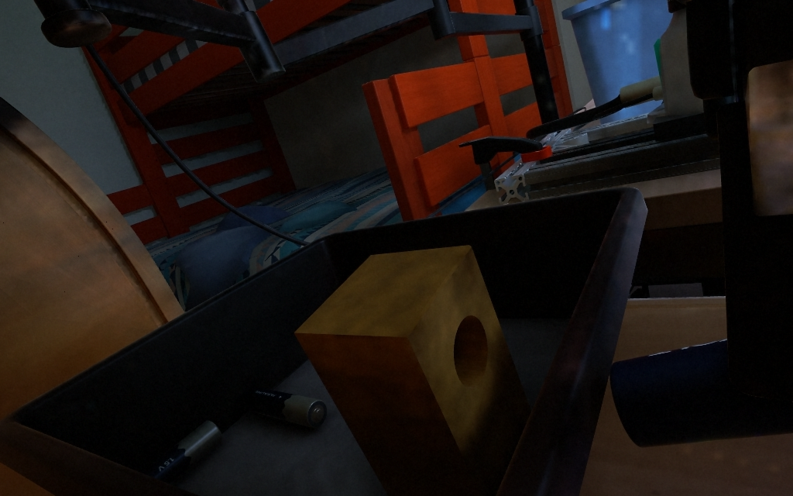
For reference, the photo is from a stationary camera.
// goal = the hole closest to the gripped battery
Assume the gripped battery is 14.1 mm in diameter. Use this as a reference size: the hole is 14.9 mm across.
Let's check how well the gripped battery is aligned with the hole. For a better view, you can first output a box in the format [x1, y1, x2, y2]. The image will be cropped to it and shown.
[323, 26, 793, 496]
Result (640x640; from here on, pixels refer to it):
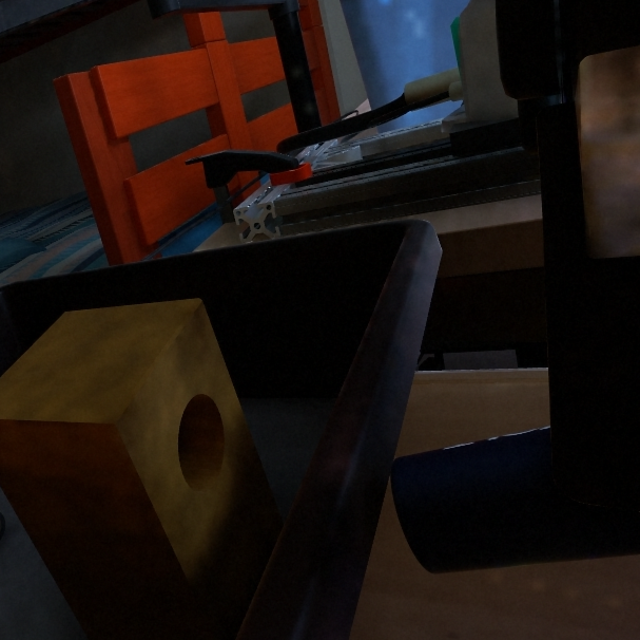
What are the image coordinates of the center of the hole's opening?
(202, 442)
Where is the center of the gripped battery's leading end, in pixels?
(413, 514)
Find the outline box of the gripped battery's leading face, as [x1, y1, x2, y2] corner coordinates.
[388, 458, 437, 574]
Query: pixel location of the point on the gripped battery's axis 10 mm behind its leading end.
(501, 500)
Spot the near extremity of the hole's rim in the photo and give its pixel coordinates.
(178, 439)
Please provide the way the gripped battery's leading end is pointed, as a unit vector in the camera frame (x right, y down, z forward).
[-0.74, 0.35, 0.57]
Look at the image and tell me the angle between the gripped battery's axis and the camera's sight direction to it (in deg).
75°
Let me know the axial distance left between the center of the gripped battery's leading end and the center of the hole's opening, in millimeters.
28.8 mm
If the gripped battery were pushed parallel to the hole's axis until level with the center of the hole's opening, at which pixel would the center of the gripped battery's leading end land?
(208, 491)
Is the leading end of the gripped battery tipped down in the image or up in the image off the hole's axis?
Down
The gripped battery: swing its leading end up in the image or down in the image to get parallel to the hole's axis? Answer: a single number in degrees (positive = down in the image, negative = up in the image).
-15
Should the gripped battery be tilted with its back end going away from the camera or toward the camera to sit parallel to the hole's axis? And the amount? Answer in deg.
Away, 4°
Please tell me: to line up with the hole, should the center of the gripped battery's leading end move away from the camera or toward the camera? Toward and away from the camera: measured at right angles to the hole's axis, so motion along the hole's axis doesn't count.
Toward
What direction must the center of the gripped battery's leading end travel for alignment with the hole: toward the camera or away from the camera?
Toward
